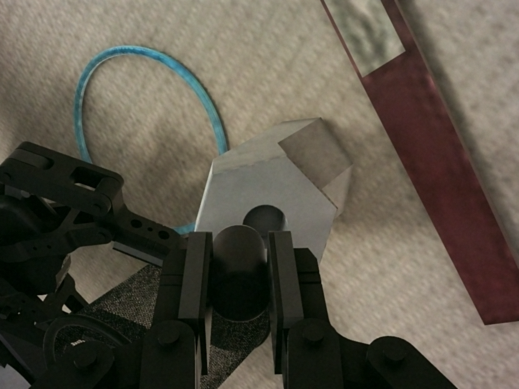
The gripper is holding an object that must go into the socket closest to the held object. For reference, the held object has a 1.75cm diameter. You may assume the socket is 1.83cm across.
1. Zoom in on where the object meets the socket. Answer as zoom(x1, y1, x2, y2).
zoom(130, 150, 300, 320)
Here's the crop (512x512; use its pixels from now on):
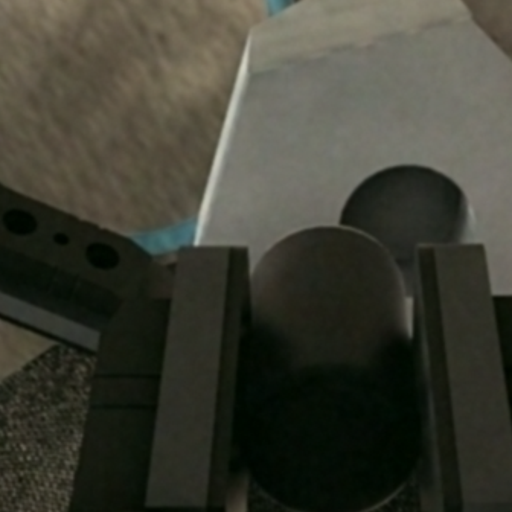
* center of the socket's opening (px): x=407, y=231
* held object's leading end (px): x=326, y=288
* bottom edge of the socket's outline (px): x=406, y=298
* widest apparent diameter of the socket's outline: 138 px
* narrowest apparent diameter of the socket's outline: 132 px
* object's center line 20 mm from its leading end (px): x=330, y=385
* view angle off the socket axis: 15.5°
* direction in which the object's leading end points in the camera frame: [-0.05, -0.41, 0.91]
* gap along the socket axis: 35 mm
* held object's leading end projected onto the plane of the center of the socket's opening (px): x=318, y=211
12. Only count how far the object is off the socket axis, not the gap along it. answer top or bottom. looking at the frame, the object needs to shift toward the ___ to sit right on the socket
bottom
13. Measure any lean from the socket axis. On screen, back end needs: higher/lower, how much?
Higher, 12.6°
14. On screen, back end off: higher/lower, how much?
Lower, 12.6°
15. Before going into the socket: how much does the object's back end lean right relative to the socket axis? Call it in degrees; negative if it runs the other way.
-0.5
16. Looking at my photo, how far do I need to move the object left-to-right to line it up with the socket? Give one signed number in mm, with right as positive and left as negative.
+12 mm
